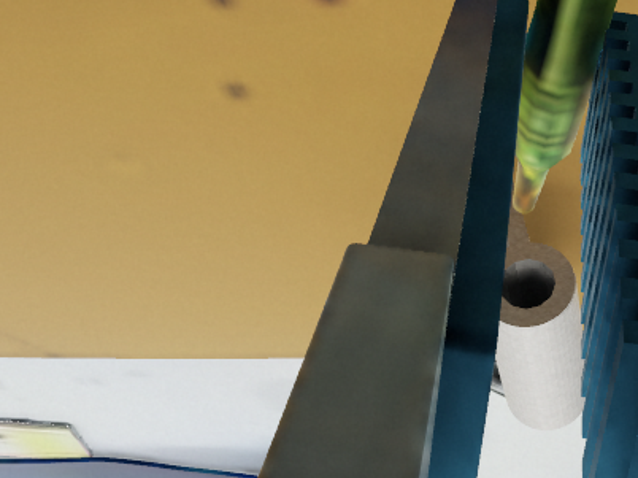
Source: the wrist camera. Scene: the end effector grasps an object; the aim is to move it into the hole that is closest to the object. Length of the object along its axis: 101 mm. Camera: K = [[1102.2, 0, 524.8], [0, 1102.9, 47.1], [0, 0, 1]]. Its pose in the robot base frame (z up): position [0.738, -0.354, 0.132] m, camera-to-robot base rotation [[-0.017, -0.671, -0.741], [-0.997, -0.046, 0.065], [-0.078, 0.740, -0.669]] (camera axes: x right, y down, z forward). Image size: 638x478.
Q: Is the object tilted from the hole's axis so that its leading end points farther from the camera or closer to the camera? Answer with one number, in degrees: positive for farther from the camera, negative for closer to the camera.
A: 17
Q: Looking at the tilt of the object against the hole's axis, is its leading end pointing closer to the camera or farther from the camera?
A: Farther
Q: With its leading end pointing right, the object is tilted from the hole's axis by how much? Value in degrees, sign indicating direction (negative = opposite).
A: -8
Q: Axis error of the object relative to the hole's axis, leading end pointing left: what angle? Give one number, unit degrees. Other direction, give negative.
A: 8
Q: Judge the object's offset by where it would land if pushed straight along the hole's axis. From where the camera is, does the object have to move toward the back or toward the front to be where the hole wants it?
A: back
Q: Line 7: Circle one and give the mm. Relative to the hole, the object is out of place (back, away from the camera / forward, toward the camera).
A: Forward, toward the camera, 5.1 mm
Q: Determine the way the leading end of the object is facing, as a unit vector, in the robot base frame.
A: [-0.96, 0.12, -0.26]
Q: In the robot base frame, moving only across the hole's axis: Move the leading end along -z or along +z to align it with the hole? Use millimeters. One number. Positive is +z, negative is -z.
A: -4.6
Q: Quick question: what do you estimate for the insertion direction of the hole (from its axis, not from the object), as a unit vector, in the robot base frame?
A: [-1.00, -0.08, 0.00]
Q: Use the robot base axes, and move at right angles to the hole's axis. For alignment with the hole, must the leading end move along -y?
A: No
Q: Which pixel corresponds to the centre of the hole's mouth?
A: (527, 283)
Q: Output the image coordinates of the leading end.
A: (524, 202)
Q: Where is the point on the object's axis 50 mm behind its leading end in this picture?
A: (567, 36)
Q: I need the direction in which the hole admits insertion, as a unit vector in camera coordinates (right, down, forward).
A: [0.10, 0.67, 0.73]
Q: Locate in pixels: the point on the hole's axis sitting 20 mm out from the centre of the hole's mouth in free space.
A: (513, 213)
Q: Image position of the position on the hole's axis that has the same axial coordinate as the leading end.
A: (506, 175)
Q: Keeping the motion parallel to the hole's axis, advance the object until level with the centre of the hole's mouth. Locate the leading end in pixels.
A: (542, 309)
